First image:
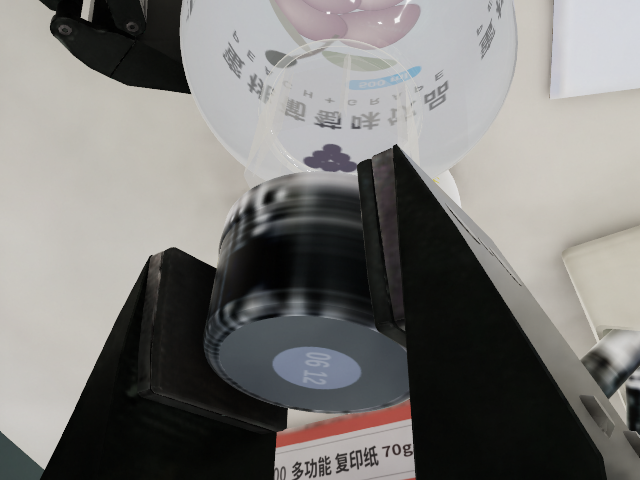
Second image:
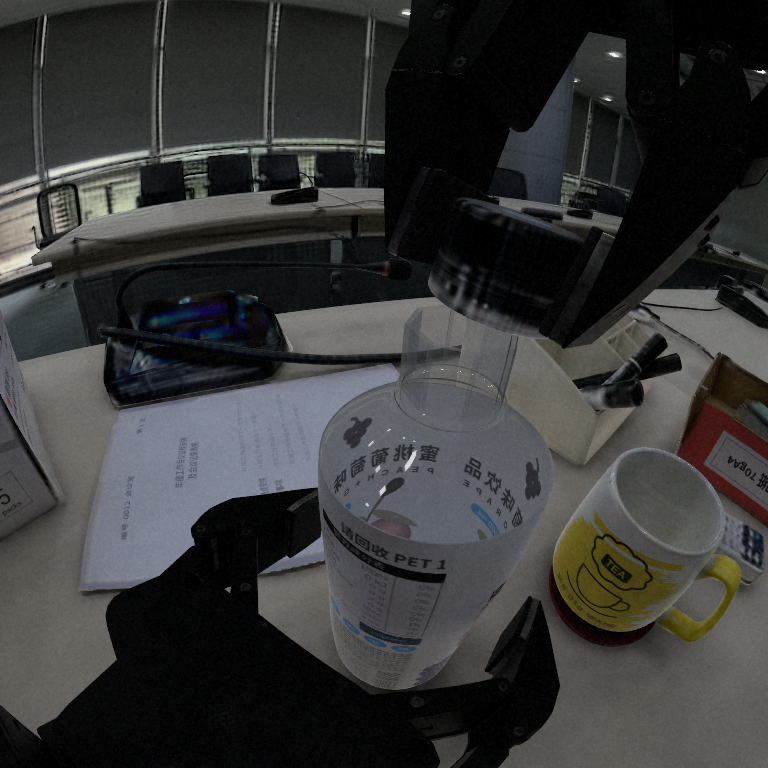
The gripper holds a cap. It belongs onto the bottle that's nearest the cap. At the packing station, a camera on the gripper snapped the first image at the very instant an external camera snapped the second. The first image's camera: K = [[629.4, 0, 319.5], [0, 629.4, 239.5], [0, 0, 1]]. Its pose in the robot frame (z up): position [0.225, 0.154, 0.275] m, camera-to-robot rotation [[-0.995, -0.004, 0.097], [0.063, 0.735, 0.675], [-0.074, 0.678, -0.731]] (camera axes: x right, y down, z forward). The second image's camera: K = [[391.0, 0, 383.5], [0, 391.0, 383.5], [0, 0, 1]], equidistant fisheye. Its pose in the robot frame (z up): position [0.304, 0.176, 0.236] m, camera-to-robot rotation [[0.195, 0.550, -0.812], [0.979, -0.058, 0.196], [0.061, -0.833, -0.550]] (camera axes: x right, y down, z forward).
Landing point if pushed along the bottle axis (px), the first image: (332, 221)
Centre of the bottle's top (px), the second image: (463, 326)
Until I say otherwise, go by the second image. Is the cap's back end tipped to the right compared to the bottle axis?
Yes
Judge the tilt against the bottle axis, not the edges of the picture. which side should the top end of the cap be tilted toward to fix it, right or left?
left
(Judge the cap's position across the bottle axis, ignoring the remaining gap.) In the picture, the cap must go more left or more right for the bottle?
More left
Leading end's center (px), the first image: (329, 246)
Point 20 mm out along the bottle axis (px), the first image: (323, 284)
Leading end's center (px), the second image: (496, 304)
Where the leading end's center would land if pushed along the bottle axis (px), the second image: (492, 327)
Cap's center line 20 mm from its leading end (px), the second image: (525, 218)
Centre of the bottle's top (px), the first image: (332, 185)
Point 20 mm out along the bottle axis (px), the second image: (477, 238)
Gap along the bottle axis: 5.7 mm
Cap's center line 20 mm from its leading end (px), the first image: (315, 367)
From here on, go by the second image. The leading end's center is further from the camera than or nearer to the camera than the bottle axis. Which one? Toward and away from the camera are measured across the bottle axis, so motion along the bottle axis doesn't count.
Further
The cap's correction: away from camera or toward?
Toward the camera.
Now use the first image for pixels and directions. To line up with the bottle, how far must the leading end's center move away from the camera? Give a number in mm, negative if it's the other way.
-6.9
